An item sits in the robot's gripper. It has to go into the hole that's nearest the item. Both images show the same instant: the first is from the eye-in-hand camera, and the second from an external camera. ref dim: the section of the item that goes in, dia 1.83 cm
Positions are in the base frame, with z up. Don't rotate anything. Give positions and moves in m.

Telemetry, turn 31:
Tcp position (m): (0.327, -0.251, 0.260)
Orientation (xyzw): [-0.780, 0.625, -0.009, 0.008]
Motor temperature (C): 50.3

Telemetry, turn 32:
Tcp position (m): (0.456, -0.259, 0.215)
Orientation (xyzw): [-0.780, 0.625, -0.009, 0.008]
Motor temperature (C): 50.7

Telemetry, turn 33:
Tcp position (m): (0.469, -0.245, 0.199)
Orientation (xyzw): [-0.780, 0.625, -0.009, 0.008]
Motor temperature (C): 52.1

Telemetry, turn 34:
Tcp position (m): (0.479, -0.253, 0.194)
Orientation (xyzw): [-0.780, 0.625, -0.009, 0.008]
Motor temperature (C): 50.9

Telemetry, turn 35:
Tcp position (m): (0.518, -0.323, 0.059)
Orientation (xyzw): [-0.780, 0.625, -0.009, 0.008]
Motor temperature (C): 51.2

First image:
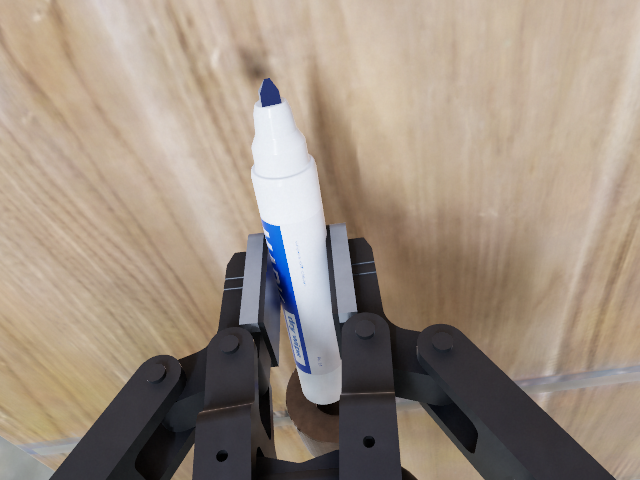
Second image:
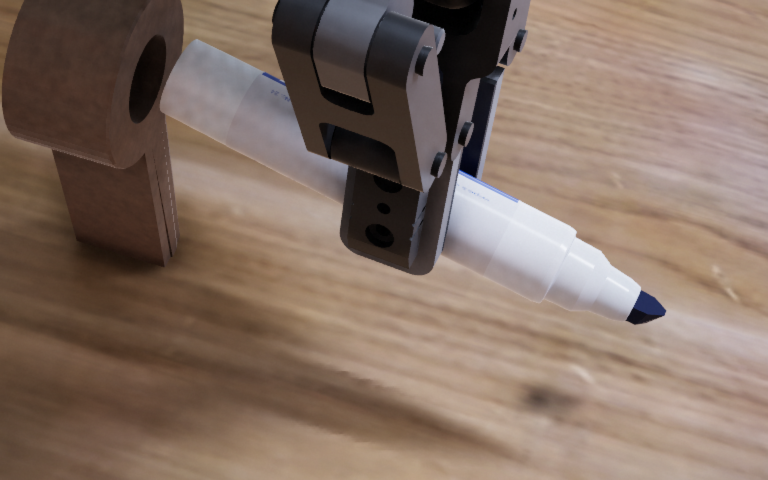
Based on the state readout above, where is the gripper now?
(0.518, -0.323, 0.059)
